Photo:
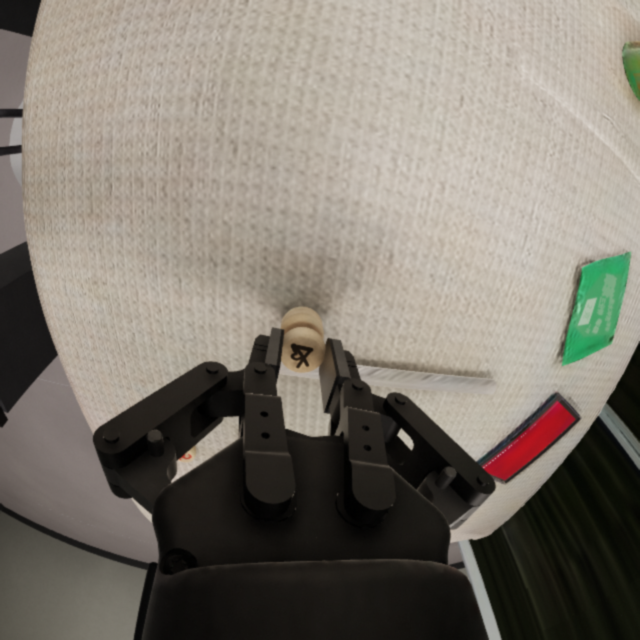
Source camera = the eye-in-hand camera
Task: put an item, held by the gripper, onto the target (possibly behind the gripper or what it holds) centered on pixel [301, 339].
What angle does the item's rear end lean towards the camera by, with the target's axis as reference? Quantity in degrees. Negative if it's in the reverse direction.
+1.7

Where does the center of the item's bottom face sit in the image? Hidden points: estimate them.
(302, 344)

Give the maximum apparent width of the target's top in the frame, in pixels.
42

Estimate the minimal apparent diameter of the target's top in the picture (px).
35

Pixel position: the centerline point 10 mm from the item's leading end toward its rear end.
(302, 354)

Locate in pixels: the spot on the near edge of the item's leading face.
(301, 325)

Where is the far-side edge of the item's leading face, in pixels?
(302, 362)

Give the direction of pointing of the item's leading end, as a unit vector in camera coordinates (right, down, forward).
[-0.06, -0.45, 0.89]

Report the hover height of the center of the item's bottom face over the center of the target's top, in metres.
0.0025

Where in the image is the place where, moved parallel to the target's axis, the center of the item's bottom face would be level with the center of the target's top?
(302, 342)

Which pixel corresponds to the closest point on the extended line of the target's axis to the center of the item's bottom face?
(301, 342)
